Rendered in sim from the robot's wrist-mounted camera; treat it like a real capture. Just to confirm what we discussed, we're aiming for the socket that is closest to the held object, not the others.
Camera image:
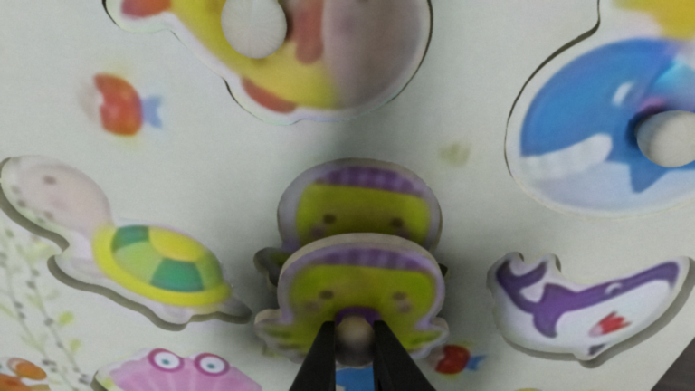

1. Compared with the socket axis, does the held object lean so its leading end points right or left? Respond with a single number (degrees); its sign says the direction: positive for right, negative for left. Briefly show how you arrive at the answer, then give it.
Leading end at (355,310)
10 mm back along its center line: (357,339)
If it were straight, that would be at (356,336)
The difference has a component of 0.8 px right
At about 3.61 px/mm, that's 0.8 / 3.61 = 0.2 mm
Its back end leans asin(0.2 / 10) = 1° that way, so its leading end points left
Answer: -1

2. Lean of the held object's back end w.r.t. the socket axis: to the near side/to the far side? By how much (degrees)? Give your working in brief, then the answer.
If it were straight, the held object would be seen about 45° from end-on
It's seen about 52° from end-on
Its back end leans 52 - 45 = 7° to the far side, so its leading end points to the near side
Answer: 7° to the far side

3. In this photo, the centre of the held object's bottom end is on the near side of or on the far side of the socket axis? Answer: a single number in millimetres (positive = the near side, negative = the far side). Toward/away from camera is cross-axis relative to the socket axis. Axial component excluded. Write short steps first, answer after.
Leading end at (355,310), socket at (355,253)
Gap along the axis ≈ 9.4 mm
Pushed straight in, it lands at (355,288)
Its miss has a component of 35.1 px to the far side
Scale that way ≈ 2.51 px/mm
Offset = 35.1 / 2.51 = 14.0 mm
Answer: -14.0

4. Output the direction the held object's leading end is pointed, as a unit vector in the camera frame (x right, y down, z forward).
[-0.03, -0.57, 0.82]

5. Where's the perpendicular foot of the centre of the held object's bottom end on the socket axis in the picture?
(356,273)

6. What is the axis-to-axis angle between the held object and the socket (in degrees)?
7
